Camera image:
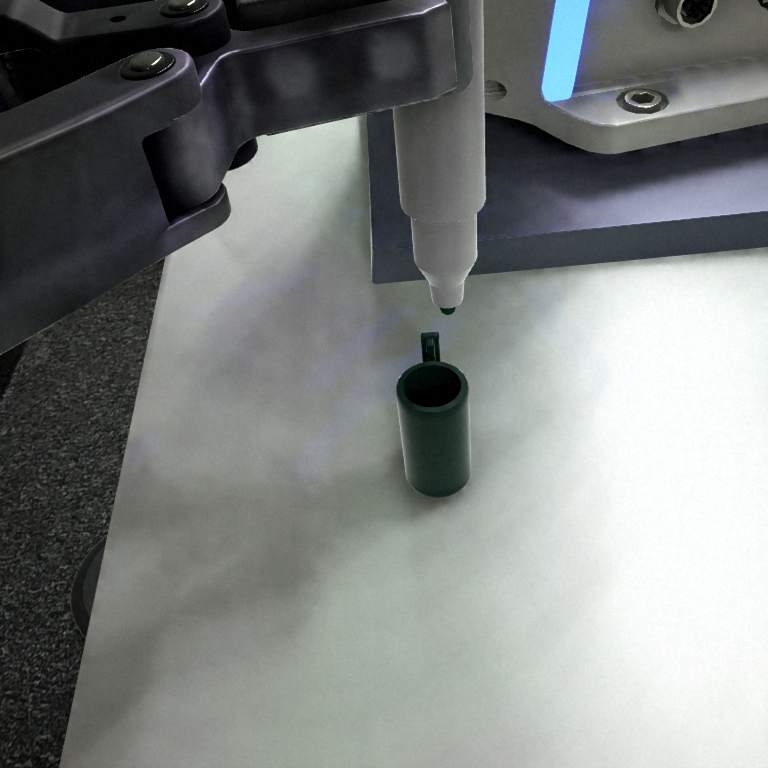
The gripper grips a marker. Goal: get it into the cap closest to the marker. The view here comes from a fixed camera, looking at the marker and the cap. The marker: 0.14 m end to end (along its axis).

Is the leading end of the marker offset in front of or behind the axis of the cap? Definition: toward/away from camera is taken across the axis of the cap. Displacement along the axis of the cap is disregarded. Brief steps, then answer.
Leading end at [448, 312], cap at [432, 386]
Gap along the axis ≈ 16.5 mm
Pushed straight in, it lands at [450, 364]
Its miss has a component of 20.6 px away from the viewer
Scale that way ≈ 2.91 px/mm
Offset = 20.6 / 2.91 = 7.1 mm
Answer: behind

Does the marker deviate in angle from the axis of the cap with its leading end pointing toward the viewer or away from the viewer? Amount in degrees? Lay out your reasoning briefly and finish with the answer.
Leading end at [448, 312]
30 mm back along its center line: [443, 200]
If it were straight, that would be at [442, 201]
The difference has a component of 1.2 px away from the viewer
At about 2.72 px/mm, that's 1.2 / 2.72 = 0.4 mm
Its back end leans asin(0.4 / 30) = 1° that way, so its leading end points toward the viewer
Answer: toward, 1°
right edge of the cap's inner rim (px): [461, 384]
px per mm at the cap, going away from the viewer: 3.0
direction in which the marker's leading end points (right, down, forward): [0.09, 0.71, 0.69]
